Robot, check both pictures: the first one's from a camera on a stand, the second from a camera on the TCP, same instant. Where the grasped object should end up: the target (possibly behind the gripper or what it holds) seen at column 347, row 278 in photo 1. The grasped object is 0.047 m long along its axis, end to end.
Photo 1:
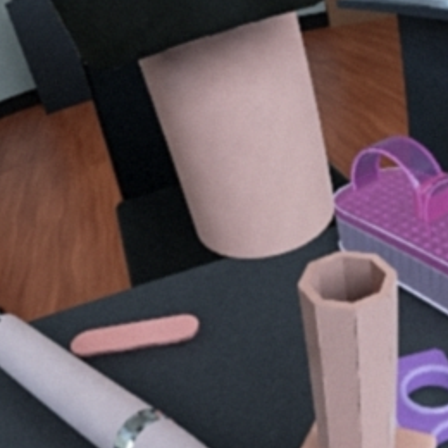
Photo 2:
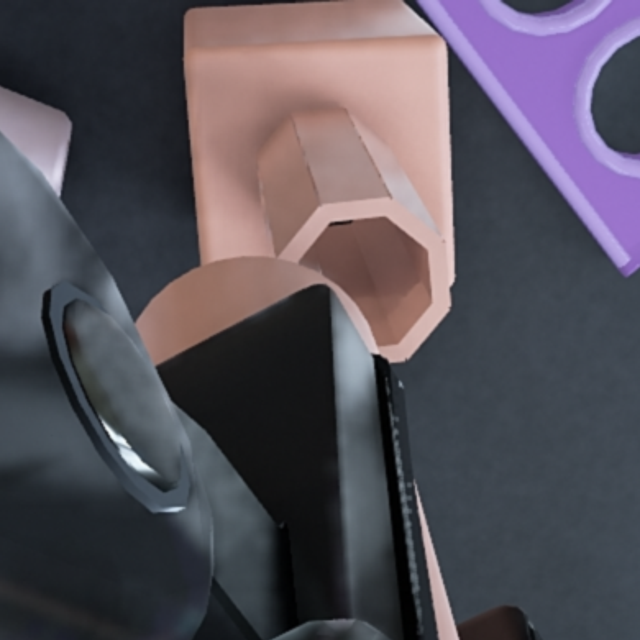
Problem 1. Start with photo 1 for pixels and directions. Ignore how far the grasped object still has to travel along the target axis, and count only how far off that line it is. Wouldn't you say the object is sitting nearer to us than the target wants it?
No
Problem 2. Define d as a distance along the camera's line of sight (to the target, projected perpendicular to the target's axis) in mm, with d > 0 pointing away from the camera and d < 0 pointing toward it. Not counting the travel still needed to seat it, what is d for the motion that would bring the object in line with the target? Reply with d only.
-0.9
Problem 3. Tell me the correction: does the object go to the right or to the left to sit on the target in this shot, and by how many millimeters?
To the right, 9.6 millimeters
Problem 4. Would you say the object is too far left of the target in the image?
Yes
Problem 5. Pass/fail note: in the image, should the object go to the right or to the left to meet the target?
To the right
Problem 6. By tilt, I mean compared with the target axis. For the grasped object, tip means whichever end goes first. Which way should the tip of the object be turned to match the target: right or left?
Left
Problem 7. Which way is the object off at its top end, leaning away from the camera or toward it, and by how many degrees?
Toward the camera, 6°
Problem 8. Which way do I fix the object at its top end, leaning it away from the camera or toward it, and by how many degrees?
Away from the camera, 6°
